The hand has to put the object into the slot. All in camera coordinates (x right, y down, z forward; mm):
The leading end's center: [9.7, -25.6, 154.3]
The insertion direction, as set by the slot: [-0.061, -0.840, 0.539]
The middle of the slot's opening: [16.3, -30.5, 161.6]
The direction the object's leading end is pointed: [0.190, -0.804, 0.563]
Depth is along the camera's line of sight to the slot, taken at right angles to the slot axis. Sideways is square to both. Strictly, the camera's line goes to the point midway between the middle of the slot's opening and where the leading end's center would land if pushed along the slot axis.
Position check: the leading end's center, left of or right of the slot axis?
left
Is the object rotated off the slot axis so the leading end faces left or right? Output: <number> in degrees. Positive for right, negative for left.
13.8
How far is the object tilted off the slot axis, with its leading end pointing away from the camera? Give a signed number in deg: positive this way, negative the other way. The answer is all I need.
4.7
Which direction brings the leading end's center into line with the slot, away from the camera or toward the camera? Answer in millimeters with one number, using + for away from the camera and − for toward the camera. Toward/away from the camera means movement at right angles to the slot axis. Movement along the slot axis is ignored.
4.7
